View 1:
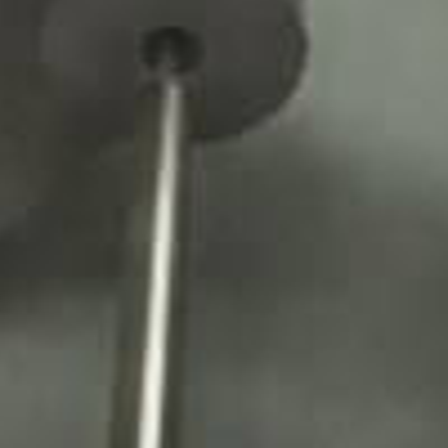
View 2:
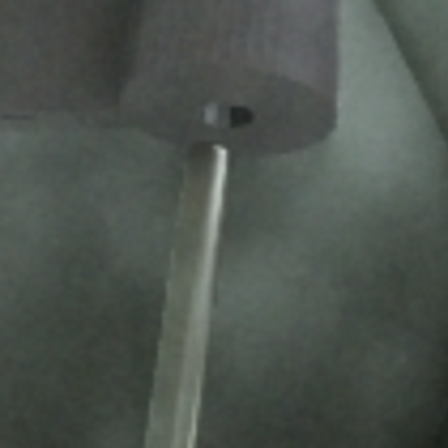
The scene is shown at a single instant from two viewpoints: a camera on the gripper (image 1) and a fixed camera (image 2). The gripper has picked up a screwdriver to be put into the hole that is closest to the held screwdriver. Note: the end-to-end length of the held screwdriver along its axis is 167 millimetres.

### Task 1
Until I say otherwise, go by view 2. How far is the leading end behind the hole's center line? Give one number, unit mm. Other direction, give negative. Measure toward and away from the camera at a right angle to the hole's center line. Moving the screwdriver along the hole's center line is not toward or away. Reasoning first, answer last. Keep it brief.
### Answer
View 2: leading end at [211, 146], hole at [227, 116]
View 1: leading end at [167, 94], hole at [171, 52]
Let g be the gap along the axis, d the offset away from view 2's camera, and s the offset to the right in view 2
s ≈ -1.3 mm
In view 2 it looks 3.2 mm out along the axis: 0.91 g + 0.41 d = 3.2
In view 1 it looks -0.3 mm across the axis (right is positive): 0.53 d + 0.85 s = -0.3
Solving: g = 2.8 mm, d = 1.5 mm
Answer: 1.5
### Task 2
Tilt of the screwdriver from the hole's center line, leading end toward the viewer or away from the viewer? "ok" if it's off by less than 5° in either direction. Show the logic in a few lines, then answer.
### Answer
If it were straight, the screwdriver would be seen about 68° from end-on
It's seen about 68° from end-on
Its rear end leans 68 - 68 = 0°
Answer: ok
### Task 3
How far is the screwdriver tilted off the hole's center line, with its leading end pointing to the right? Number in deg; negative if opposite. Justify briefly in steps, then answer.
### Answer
Leading end at [211, 146]
20 mm back along its center line: [185, 343]
If it were straight, that would be at [190, 344]
The difference has a component of 4.9 px to the left
At about 10.83 px/mm, that's 4.9 / 10.83 = 0.5 mm
Its rear end leans asin(0.5 / 20) = 1° that way, so its leading end points to the right
Answer: 1
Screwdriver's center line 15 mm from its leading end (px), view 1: [158, 241]
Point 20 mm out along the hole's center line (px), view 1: [165, 245]
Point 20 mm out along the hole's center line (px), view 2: [207, 313]
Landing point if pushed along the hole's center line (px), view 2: [214, 120]
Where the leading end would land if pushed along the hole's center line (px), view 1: [167, 69]
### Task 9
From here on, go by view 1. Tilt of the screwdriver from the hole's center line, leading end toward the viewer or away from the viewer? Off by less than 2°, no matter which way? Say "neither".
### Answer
neither
